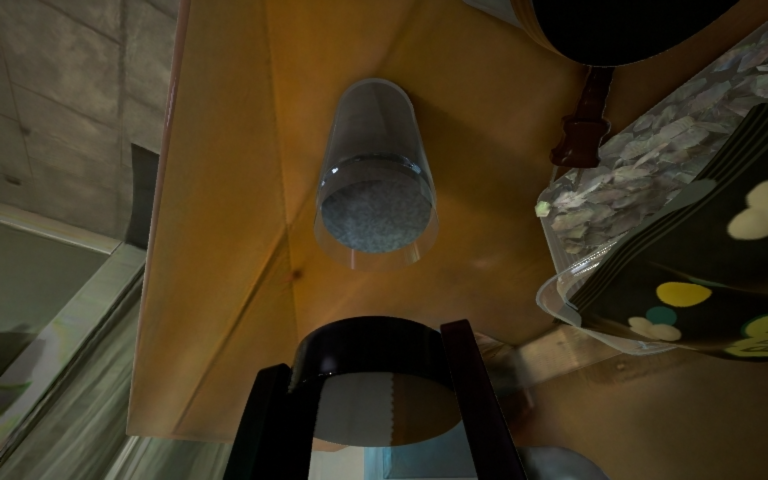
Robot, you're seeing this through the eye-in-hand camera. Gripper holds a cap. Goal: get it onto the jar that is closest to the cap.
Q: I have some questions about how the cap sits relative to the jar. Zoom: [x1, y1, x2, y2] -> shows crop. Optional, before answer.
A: [180, 30, 590, 440]
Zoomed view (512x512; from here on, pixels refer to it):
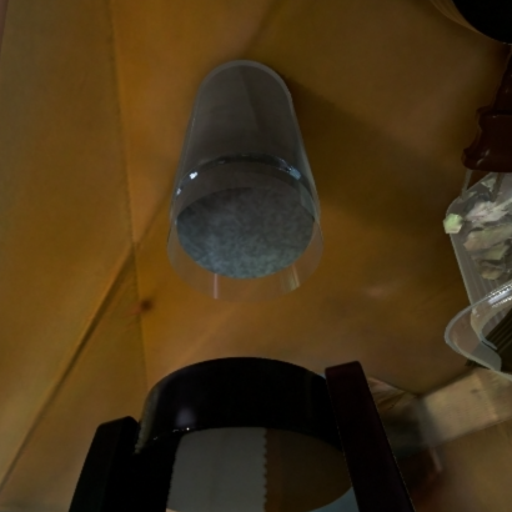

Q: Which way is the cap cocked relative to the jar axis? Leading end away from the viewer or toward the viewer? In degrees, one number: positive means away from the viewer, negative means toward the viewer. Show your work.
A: If it were straight, the cap would be seen about 68° from end-on
It's seen about 61° from end-on
Its rear end leans 68 - 61 = 7° toward the viewer, so its leading end points away from the viewer
So: 7

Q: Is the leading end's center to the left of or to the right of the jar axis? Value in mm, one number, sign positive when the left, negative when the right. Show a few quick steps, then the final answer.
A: Leading end at [244, 418], jar at [245, 232]
Gap along the axis ≈ 41.9 mm
Pushed straight on, it lands at [243, 280]
Its miss has a component of 2.6 px to the left
Scale that way ≈ 3.47 px/mm
Offset = 2.6 / 3.47 = 0.7 mm
So: 0.7

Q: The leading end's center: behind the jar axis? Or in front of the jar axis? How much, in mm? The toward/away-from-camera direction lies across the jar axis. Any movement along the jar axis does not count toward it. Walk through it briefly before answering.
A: Leading end at [244, 418], jar at [245, 232]
Gap along the axis ≈ 41.9 mm
Pushed straight on, it lands at [243, 280]
Its miss has a component of 47.3 px away from the viewer
Scale that way ≈ 2.5 px/mm
Offset = 47.3 / 2.5 = 18.9 mm
So: behind, 18.9 mm

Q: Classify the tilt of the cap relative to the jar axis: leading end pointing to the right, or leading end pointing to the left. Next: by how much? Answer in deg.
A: right, 1 degree
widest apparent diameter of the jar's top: 135 px
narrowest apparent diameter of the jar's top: 104 px
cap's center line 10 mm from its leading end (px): [243, 466]
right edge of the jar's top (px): [313, 231]
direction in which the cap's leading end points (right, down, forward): [-0.01, -0.61, 0.79]
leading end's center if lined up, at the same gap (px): [247, 377]
